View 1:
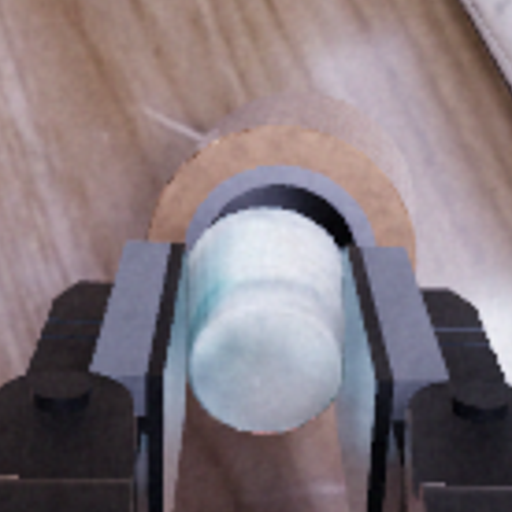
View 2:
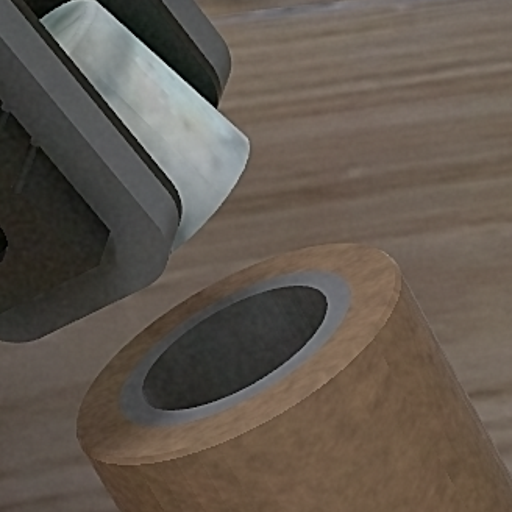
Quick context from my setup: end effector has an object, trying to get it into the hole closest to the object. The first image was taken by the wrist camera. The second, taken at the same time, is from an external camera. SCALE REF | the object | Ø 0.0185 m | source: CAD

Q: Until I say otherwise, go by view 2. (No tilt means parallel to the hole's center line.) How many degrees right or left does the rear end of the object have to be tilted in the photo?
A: 14° right.
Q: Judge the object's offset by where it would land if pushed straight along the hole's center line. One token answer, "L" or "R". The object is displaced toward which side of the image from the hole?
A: R
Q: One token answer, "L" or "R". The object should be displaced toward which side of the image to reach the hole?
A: L
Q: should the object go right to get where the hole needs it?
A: no
